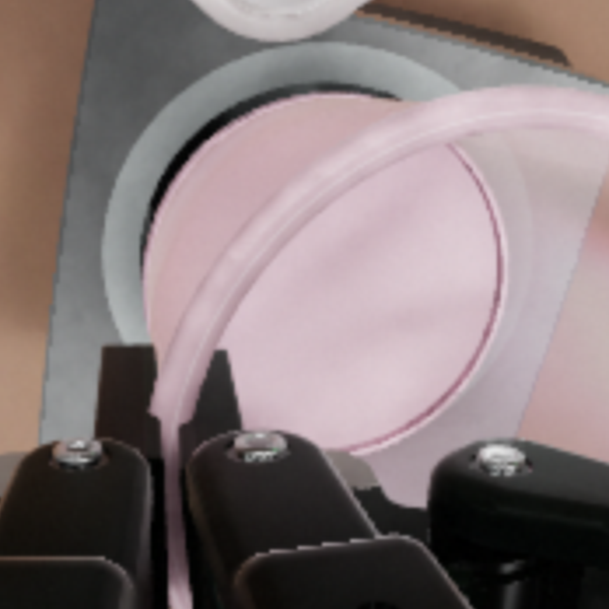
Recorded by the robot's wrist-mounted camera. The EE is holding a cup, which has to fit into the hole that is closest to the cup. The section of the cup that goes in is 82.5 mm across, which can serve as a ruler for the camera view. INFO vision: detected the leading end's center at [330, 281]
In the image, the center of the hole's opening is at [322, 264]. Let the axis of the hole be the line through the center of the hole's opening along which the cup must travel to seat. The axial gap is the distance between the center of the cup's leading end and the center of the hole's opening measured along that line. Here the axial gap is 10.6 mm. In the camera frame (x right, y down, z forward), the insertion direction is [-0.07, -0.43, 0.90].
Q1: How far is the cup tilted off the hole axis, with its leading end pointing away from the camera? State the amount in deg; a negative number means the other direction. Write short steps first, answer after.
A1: Leading end at [330, 281]
50 mm back along its center line: [405, 351]
If it were straight, that would be at [360, 388]
The difference has a component of 20.9 px toward the camera
At about 5.28 px/mm, that's 20.9 / 5.28 = 4.0 mm
Its rear end leans asin(4.0 / 50) = 5° that way, so its leading end points away from the camera
So: 5
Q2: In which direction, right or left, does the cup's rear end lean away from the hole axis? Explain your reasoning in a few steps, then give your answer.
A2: Leading end at [330, 281]
50 mm back along its center line: [405, 351]
If it were straight, that would be at [360, 388]
The difference has a component of 52.6 px right
At about 5.98 px/mm, that's 52.6 / 5.98 = 8.8 mm
Its rear end leans asin(8.8 / 50) = 10° that way, so its leading end points left
So: Right
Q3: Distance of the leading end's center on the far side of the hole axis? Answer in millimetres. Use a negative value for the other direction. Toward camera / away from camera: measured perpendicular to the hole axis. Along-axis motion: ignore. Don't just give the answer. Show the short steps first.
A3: Leading end at [330, 281], hole at [322, 264]
Gap along the axis ≈ 10.6 mm
Pushed straight in, it lands at [326, 265]
Its miss has a component of 1.8 px away from the camera
Scale that way ≈ 4.07 px/mm
Offset = 1.8 / 4.07 = 0.4 mm
So: 0.4
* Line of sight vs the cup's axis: 20 degrees
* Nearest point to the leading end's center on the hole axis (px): [327, 280]
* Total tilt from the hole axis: 11 degrees
